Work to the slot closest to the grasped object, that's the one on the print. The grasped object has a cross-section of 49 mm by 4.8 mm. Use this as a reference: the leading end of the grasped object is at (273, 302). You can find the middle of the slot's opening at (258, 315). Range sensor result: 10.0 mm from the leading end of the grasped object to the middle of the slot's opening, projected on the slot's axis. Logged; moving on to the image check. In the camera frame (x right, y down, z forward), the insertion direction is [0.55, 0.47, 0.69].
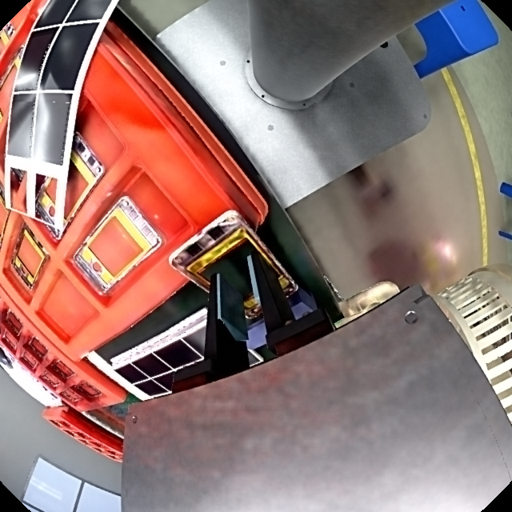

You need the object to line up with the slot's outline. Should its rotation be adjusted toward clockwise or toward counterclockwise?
It should be adjusted toward clockwise.

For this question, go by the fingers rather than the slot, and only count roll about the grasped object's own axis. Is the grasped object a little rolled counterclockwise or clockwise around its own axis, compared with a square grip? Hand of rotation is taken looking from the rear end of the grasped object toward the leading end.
counterclockwise

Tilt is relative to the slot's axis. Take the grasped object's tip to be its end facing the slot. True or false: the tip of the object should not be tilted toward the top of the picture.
False

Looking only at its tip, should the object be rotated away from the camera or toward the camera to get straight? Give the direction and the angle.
Toward the camera, 3°

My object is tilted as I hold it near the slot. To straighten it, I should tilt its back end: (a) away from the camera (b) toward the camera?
a

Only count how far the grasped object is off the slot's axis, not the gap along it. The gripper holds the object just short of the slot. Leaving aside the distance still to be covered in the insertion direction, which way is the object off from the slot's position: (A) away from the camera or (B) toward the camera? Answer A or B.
B

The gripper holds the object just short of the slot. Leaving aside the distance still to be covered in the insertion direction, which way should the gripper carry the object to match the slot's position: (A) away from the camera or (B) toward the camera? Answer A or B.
A

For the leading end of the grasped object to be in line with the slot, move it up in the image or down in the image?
down

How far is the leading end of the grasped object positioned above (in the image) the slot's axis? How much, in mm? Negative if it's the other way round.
15.9

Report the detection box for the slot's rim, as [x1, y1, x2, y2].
[235, 297, 285, 332]

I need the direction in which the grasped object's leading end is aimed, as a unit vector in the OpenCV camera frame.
[0.48, 0.52, 0.70]

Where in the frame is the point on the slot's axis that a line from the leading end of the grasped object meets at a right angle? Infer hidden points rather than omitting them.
(252, 312)

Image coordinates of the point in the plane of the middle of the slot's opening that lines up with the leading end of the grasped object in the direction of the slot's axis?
(279, 306)

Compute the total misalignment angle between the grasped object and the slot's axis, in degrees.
5°

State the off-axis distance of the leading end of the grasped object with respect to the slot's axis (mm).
21.4 mm
